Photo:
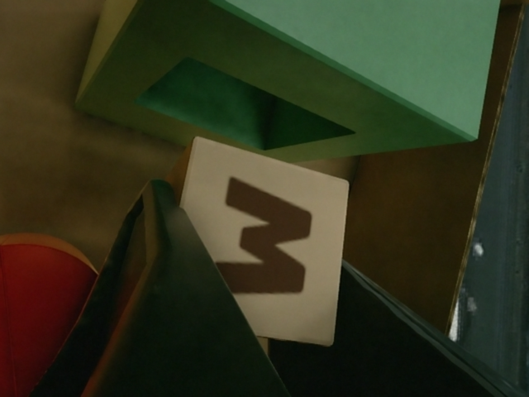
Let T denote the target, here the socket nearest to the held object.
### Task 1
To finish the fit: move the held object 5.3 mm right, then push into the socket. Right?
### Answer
No. That move goes the wrong way. Tilt the held object's tail end 3 degrees left and 9 degrees to the far side, pivoting on its leading end. Twist it 10 degrees clockwise, as seen from its tail end. Move the held object 5.3 mm left. Then push it straight in.
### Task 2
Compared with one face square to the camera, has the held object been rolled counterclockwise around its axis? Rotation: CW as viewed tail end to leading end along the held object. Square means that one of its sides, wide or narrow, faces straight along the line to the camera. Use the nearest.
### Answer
no
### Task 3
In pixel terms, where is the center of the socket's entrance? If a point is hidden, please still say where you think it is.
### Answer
(236, 116)
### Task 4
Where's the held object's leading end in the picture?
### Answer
(247, 179)
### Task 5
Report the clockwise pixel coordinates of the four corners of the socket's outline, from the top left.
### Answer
(131, 102), (187, 55), (358, 133), (263, 150)
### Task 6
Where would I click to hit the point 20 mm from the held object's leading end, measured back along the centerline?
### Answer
(231, 276)
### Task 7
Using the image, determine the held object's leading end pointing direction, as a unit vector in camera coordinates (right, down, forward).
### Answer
[0.15, -0.95, 0.27]
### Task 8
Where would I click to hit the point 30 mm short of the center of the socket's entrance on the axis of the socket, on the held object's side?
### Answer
(202, 257)
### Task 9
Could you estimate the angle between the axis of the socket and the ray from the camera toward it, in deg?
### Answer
73 degrees
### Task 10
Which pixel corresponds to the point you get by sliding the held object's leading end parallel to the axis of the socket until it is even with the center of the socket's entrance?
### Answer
(261, 122)
